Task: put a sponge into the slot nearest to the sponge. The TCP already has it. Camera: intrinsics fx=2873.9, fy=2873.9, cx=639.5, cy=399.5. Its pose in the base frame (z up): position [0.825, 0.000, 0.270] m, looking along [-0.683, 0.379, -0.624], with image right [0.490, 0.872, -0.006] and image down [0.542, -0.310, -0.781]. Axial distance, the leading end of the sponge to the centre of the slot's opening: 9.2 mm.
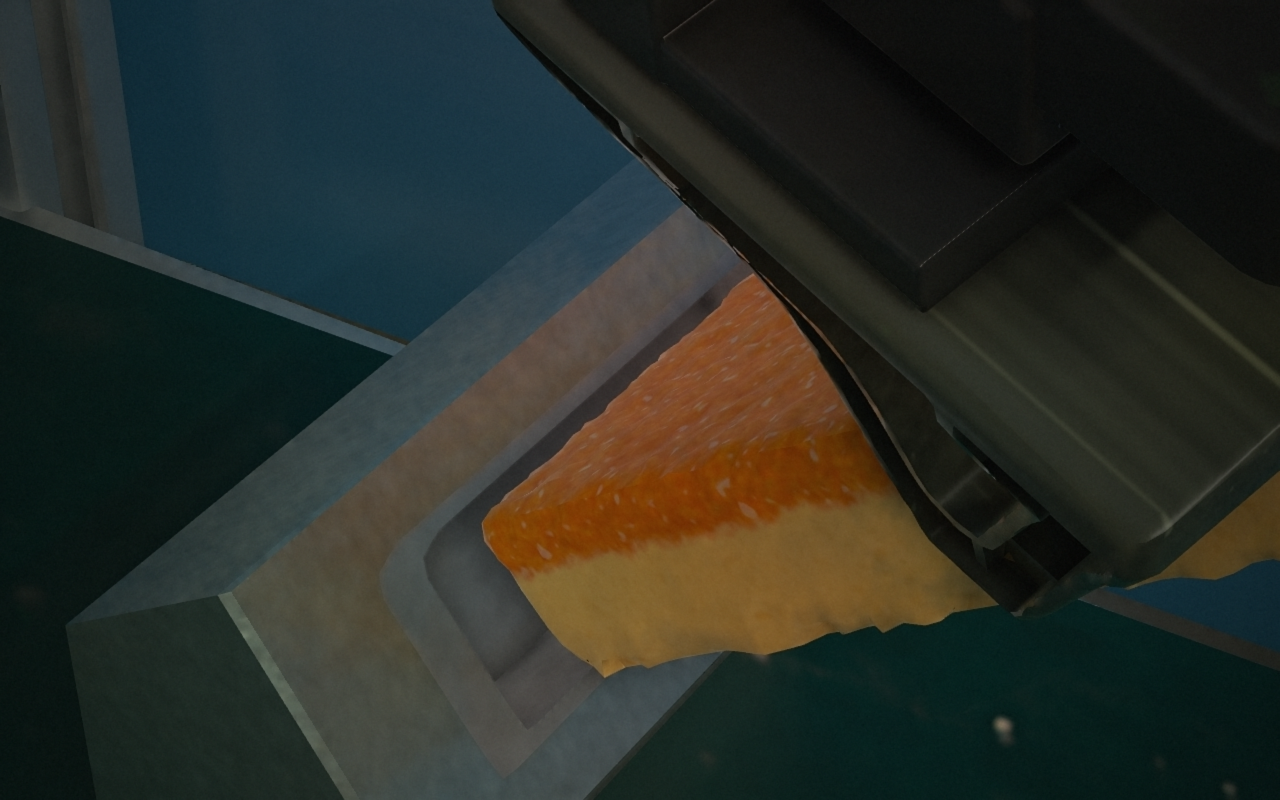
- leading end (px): (717, 422)
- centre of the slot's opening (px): (656, 467)
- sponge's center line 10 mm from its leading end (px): (772, 407)
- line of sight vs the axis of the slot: 44°
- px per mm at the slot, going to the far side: 6.3
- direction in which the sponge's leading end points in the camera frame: [-0.57, 0.17, 0.81]
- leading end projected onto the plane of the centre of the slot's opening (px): (661, 434)
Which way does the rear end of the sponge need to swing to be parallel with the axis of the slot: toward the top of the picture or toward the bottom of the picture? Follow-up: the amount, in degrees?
2° down
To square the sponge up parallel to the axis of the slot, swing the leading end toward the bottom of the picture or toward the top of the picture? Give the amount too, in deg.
2° up
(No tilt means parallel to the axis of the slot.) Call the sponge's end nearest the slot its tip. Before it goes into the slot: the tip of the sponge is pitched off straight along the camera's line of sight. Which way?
Away from the lens
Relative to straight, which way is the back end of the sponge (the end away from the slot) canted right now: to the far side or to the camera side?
Camera side
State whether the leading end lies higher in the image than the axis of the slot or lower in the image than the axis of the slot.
higher
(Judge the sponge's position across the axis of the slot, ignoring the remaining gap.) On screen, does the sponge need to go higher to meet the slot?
No
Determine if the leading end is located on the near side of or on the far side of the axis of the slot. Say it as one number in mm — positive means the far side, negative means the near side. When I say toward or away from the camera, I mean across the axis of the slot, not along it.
1.8
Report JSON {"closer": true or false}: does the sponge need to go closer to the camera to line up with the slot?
{"closer": true}
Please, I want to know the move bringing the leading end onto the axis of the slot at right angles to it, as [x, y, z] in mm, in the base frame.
[2.6, -2.1, -2.0]
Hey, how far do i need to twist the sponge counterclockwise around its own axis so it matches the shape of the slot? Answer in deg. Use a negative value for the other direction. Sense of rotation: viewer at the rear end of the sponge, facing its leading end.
-2
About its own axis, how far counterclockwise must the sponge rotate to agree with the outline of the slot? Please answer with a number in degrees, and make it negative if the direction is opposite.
-2
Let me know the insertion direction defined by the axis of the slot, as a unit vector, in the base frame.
[-0.73, -0.37, -0.57]
